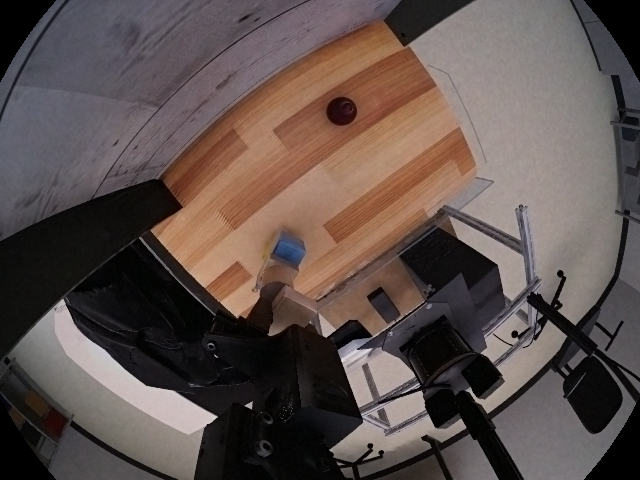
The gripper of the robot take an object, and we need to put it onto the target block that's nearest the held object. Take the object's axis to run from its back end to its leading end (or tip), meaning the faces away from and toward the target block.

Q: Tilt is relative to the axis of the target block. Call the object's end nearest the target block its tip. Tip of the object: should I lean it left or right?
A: Left.
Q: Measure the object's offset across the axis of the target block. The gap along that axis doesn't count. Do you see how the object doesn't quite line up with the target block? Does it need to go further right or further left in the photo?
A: It needs to go further left.
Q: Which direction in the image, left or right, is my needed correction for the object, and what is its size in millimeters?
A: Left, 4.1 mm
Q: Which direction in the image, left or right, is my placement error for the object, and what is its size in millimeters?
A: Right, 4.1 mm
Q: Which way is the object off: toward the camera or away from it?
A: Away from the camera, 13.5 mm.
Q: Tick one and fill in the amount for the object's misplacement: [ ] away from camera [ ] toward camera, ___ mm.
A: Away from camera, 13.5 mm
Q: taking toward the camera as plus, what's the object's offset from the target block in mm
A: -13.5 mm
